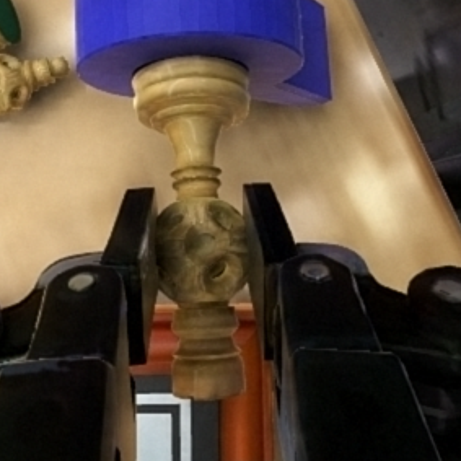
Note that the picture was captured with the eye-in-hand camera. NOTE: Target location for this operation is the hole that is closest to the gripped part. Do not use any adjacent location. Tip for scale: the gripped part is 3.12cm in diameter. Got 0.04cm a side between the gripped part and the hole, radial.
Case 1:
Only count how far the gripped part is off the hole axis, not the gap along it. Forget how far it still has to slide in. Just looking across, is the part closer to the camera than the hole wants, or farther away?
closer
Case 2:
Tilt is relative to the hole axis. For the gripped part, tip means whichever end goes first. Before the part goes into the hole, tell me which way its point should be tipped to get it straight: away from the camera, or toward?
Toward
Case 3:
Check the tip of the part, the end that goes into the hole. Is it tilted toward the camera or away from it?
Away from it
